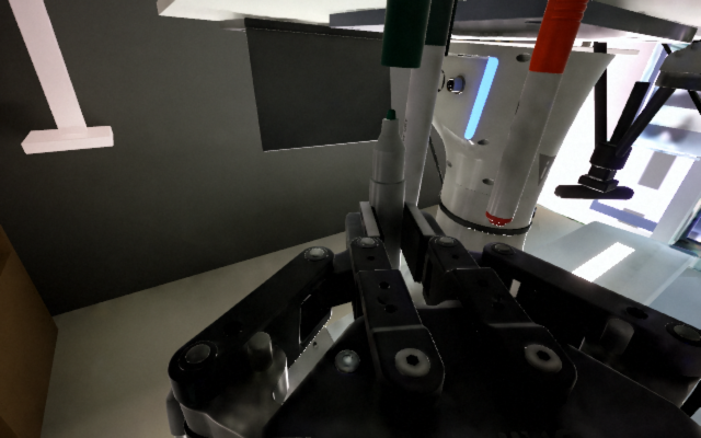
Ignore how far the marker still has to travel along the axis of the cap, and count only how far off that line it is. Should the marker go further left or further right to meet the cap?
right
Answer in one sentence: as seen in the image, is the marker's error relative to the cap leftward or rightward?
Its error is leftward.
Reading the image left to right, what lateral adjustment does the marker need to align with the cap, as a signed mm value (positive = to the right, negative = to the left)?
+1.5 mm
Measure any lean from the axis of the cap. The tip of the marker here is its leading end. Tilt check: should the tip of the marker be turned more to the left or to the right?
right
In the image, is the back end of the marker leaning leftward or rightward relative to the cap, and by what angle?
Rightward, 3°
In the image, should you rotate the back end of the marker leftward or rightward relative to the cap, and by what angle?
Leftward, 3°
